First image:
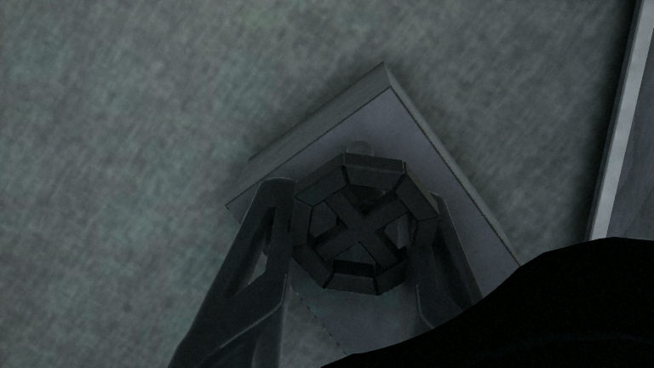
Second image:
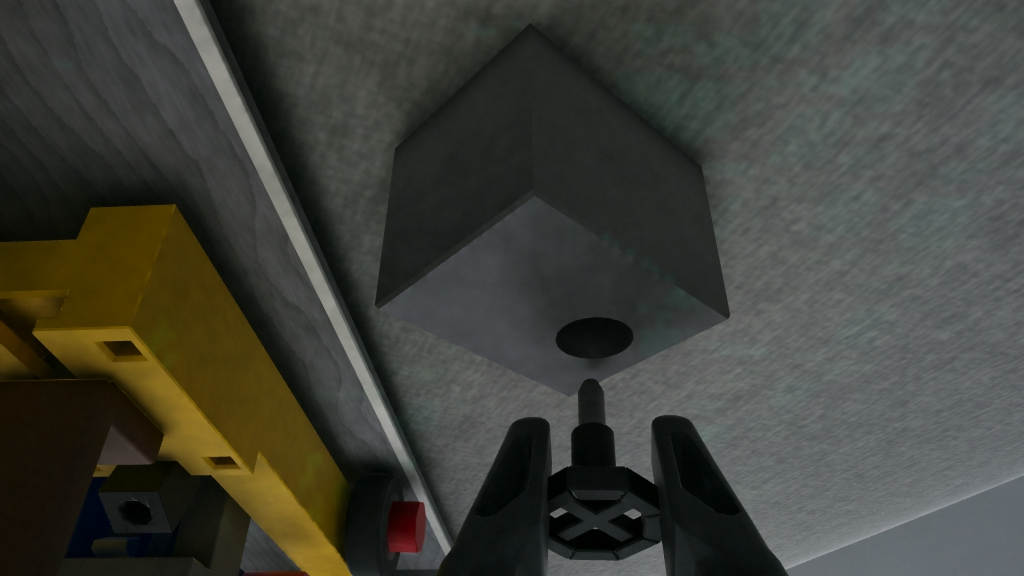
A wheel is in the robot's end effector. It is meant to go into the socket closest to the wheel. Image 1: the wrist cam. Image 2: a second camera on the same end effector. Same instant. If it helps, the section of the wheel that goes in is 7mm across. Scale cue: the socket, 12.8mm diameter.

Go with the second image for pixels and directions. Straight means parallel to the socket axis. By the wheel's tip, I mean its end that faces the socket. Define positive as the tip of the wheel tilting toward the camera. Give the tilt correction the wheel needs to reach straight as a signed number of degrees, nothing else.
11.5

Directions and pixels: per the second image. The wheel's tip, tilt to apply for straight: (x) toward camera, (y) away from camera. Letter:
x

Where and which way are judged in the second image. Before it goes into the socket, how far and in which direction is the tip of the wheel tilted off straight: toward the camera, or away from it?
11.5° away from the camera

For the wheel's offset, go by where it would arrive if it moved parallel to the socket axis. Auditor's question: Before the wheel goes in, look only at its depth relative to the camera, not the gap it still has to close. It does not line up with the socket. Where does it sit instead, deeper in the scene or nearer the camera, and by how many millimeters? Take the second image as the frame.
Deeper in the scene, 9.8 mm

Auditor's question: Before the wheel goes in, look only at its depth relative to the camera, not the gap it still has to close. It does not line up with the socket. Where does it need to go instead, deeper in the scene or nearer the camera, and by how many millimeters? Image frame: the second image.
Nearer the camera, 9.8 mm

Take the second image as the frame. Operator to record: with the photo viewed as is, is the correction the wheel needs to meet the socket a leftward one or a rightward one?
Rightward

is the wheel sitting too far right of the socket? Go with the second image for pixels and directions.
no
